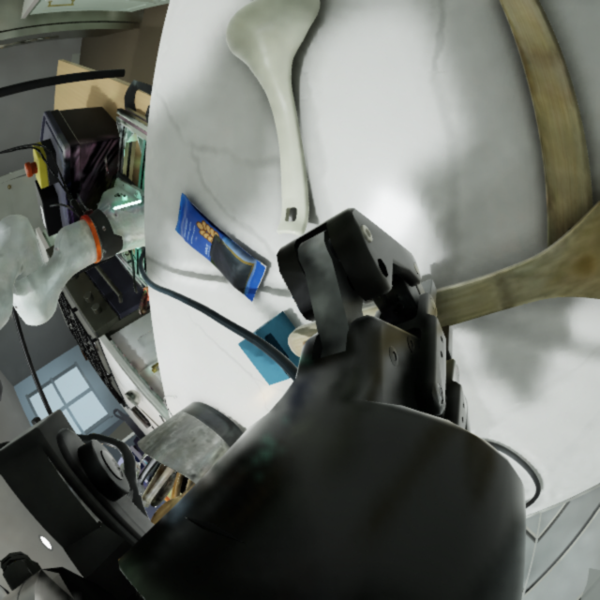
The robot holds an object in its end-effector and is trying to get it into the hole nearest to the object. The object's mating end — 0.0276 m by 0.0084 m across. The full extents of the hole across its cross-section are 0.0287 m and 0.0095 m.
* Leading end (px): [292, 345]
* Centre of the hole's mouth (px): [276, 347]
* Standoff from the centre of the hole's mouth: 24.4 mm
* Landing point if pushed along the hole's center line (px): [276, 353]
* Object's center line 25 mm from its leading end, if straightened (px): [310, 336]
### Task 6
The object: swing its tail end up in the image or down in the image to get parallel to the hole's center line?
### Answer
Up
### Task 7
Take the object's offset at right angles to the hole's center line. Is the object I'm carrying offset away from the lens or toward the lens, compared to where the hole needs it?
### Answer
It's offset toward the lens.
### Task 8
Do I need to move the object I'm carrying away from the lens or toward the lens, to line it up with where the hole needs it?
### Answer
I need to move it away from the lens.
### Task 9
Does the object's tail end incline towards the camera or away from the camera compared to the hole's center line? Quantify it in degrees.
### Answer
5° away
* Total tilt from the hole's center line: 11°
